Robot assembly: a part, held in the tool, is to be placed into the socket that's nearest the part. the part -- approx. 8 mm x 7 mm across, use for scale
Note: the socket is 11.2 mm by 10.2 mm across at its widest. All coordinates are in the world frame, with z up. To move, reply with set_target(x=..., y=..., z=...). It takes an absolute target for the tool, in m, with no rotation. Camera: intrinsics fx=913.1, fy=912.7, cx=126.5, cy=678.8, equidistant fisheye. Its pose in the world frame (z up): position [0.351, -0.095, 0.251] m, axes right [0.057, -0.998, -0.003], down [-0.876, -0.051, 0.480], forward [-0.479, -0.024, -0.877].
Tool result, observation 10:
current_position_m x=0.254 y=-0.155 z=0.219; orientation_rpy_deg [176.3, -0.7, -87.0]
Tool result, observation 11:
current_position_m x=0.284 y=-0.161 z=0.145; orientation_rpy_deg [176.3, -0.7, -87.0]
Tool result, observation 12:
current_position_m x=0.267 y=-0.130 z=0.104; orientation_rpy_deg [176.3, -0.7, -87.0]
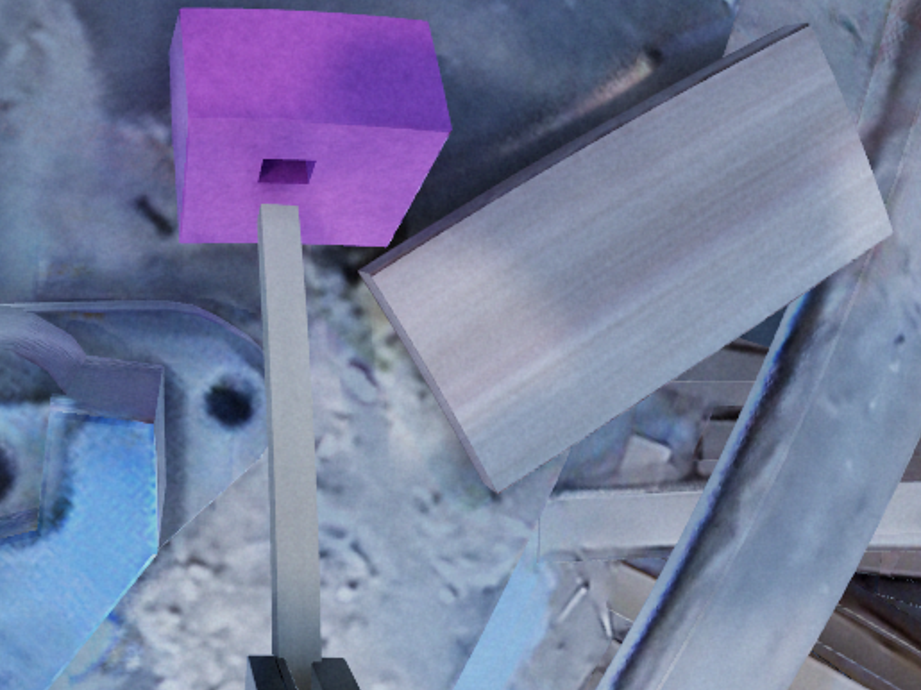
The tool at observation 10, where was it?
x=0.254 y=-0.155 z=0.219
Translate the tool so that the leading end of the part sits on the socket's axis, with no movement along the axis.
set_target(x=0.270, y=-0.131, z=0.110)
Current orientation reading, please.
[176.3, -0.7, -87.0]
